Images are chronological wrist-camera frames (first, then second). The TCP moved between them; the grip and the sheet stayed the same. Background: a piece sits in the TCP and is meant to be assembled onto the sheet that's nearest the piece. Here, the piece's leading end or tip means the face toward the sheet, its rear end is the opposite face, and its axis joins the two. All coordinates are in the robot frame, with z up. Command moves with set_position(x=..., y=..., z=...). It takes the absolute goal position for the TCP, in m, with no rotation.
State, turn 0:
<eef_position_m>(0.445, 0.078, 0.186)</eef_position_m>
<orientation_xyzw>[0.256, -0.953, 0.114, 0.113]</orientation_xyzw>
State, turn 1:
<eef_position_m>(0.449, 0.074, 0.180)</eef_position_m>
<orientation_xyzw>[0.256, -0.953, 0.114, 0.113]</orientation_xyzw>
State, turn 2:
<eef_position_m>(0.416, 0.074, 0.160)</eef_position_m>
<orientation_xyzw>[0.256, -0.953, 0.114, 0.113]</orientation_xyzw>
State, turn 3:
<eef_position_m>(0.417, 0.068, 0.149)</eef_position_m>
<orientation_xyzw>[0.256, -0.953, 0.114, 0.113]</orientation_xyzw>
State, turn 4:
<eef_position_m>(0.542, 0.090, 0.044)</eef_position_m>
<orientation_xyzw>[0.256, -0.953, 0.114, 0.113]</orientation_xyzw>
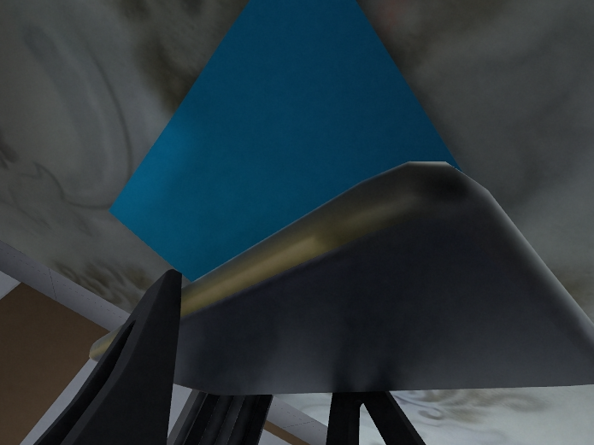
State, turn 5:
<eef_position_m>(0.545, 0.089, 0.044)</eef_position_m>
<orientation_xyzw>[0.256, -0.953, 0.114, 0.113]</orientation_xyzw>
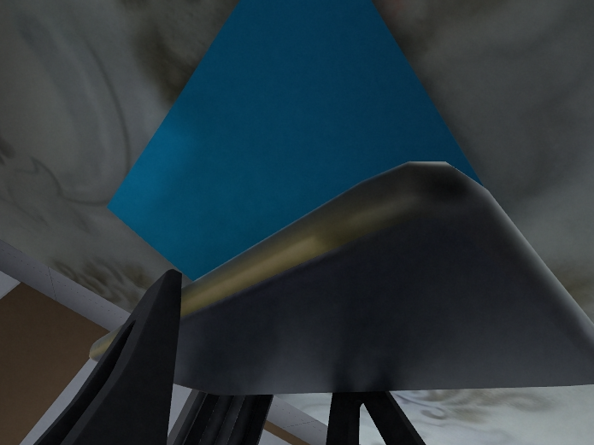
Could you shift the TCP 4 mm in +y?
set_position(x=0.545, y=0.093, z=0.044)
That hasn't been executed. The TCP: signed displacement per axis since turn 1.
(0.096, 0.015, -0.136)
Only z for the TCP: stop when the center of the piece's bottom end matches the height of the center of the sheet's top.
set_position(x=0.545, y=0.089, z=0.000)
